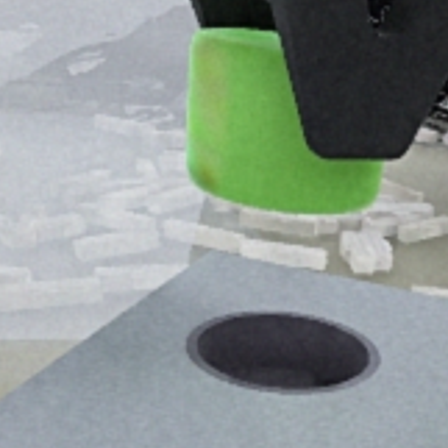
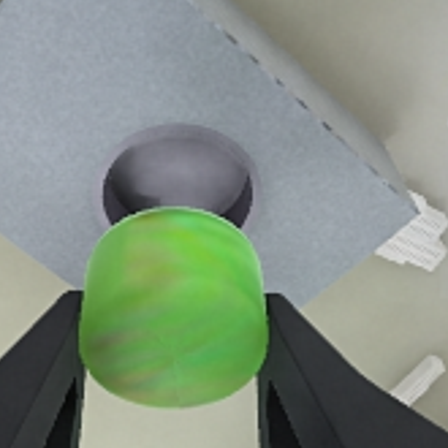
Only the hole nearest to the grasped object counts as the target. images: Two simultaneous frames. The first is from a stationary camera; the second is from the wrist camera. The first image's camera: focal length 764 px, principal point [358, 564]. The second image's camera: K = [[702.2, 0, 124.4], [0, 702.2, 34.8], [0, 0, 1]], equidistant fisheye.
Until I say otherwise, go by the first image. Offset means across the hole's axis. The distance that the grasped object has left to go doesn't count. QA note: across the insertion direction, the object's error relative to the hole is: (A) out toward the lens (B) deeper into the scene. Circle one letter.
A
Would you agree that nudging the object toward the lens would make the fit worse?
Yes
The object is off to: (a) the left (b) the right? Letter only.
a
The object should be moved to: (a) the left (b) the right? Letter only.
b
